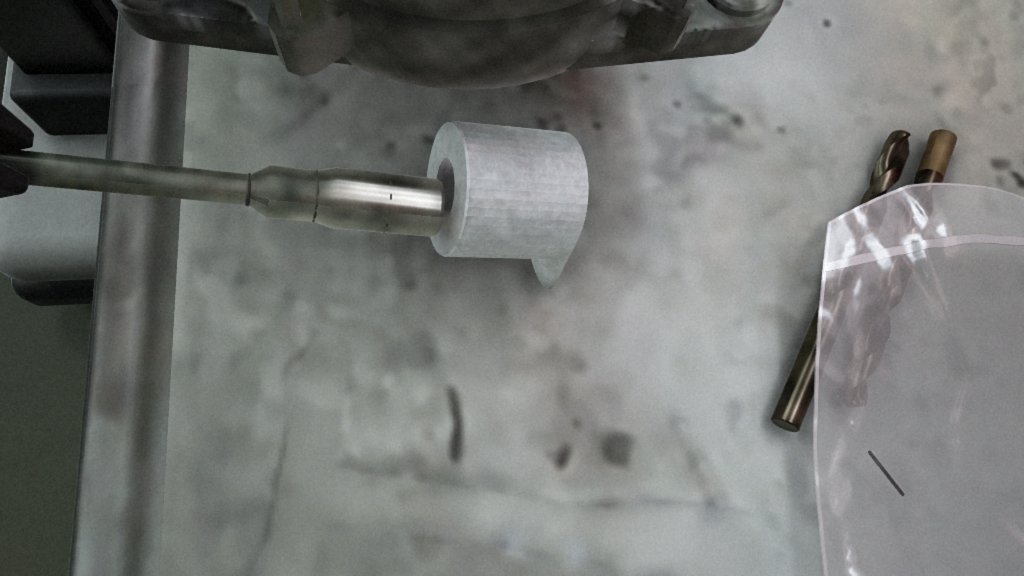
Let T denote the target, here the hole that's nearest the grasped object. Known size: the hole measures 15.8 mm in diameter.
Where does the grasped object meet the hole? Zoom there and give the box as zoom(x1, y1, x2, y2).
zoom(250, 70, 540, 360)
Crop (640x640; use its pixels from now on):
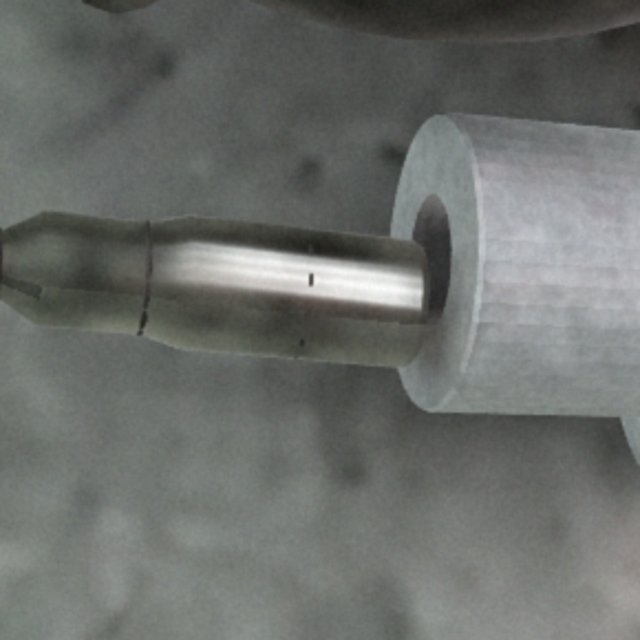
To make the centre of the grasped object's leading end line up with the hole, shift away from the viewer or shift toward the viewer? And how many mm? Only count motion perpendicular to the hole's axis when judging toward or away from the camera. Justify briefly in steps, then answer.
Leading end at (413, 304), hole at (429, 263)
Gap along the axis ≈ 1.7 mm
Pushed straight in, it lands at (427, 305)
Its miss has a component of 0.3 px away from the viewer
Scale that way ≈ 2.64 px/mm
Offset = 0.3 / 2.64 = 0.1 mm
Final answer: Toward, 0.1 mm
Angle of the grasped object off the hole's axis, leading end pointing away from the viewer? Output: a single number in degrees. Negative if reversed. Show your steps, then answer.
Leading end at (413, 304)
30 mm back along its center line: (146, 278)
If it were straight, that would be at (147, 291)
The difference has a component of 2.0 px away from the viewer
At about 1.38 px/mm, that's 2.0 / 1.38 = 1.4 mm
Its rear end leans asin(1.4 / 30) = 3° that way, so its leading end points toward the viewer
Final answer: -3
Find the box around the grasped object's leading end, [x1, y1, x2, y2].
[397, 240, 431, 368]
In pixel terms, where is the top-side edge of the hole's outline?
(432, 193)
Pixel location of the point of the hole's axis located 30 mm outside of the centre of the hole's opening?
(164, 247)
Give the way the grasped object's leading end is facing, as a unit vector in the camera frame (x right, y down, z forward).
[0.93, 0.06, 0.35]
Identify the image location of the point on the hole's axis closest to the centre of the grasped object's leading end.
(415, 262)
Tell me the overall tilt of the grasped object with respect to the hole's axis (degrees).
4 degrees
